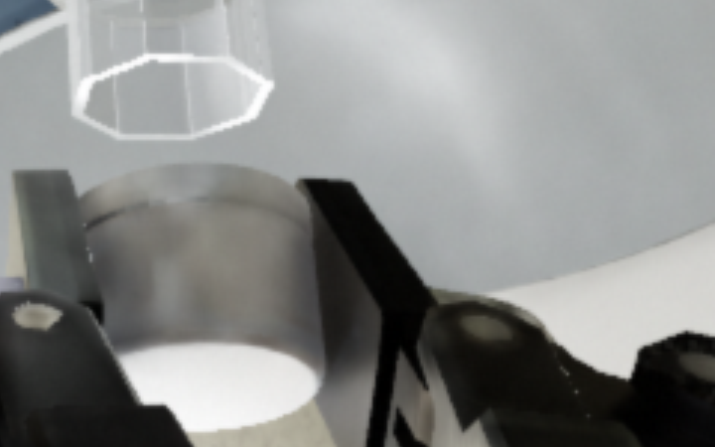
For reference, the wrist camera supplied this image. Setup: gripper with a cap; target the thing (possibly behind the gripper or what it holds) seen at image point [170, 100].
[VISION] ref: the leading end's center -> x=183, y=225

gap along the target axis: 16 mm
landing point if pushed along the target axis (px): x=174, y=113
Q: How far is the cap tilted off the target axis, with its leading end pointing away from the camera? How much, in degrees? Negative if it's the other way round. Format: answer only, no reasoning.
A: 8
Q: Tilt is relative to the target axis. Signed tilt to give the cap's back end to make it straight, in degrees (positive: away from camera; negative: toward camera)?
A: +8°
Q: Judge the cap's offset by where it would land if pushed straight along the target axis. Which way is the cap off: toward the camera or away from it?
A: Away from the camera, 4 mm.
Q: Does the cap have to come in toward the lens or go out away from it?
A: in
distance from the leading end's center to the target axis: 4 mm
